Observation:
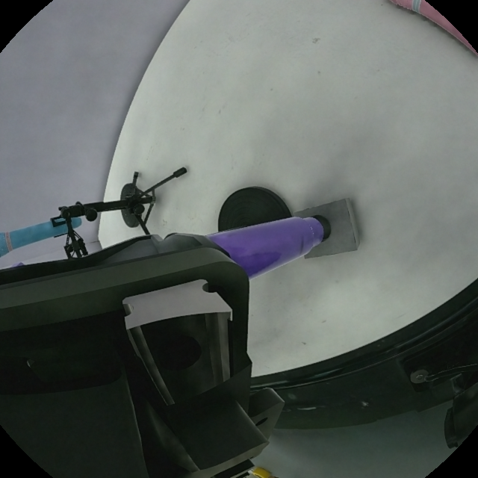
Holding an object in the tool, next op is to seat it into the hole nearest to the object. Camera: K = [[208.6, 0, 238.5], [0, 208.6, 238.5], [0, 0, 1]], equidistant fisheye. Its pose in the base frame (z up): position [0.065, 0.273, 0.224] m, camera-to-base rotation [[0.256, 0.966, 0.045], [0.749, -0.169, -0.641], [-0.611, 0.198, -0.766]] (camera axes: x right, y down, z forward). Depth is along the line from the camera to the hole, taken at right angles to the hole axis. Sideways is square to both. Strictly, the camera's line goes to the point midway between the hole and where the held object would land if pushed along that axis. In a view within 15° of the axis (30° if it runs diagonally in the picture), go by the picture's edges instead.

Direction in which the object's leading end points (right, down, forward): [0.79, -0.21, 0.57]
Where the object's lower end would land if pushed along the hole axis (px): [317, 228]

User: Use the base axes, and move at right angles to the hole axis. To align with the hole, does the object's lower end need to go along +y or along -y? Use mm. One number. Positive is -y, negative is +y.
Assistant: 0.5

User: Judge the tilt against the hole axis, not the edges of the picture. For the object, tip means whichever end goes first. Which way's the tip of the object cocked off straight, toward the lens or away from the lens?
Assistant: Toward

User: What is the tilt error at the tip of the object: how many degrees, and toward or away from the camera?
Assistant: 14° toward the camera
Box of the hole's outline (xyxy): [304, 214, 331, 242]

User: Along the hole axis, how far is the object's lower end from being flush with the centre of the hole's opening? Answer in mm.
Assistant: Can't tell exactly from this far: about 11 to 32 mm. A closer look would help.

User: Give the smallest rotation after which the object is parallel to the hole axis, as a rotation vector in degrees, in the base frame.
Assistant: [-15, 1, 0]
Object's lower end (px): [311, 231]

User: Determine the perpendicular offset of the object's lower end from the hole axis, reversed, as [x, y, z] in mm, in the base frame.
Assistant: [0.6, -0.5, 0.0]
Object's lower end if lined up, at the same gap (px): [311, 232]
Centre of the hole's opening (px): [317, 228]
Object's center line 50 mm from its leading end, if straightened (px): [288, 244]

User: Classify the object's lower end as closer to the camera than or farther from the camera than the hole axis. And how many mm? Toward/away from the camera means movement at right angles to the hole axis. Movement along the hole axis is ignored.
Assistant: Closer, 0.6 mm
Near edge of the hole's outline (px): [329, 222]
